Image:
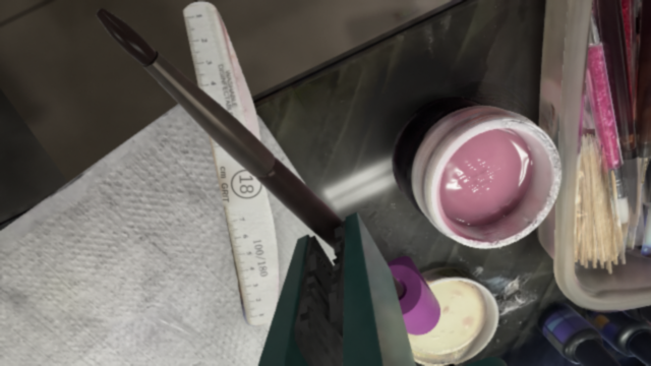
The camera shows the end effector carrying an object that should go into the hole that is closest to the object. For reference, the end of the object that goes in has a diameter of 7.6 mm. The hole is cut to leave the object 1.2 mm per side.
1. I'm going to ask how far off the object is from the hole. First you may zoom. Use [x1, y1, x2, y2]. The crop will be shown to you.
[350, 240, 460, 350]
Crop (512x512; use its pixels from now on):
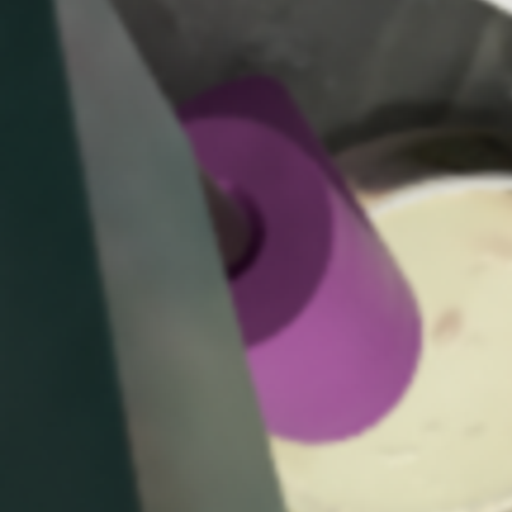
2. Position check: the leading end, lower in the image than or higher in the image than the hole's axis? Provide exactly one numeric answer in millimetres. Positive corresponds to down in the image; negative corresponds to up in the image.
1.4
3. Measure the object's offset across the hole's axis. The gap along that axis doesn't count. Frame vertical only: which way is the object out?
Toward the bottom
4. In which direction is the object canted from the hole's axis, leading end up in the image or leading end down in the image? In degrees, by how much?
Hard to tell from this view: somewhere between 30 deg up and 3 deg down. I'd look again from closer, or from another side.
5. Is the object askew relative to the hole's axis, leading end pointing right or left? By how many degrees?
Unclear from this view: somewhere between 14 deg left and 19 deg right. I'd look again from closer, or from another side.
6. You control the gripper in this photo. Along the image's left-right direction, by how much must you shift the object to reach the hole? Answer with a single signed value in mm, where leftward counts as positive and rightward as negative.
+1.3 mm
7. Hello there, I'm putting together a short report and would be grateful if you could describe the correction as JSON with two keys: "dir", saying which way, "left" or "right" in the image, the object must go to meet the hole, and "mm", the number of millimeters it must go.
{"dir": "left", "mm": 1.3}
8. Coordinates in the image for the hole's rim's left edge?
(162, 240)
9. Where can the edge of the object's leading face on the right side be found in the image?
(254, 235)
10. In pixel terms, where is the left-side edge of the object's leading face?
(190, 244)
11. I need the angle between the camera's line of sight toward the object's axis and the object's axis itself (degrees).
24 deg
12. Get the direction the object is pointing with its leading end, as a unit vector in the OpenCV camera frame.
[0.43, 0.48, 0.77]
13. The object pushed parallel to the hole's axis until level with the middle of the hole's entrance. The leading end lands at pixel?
(227, 245)
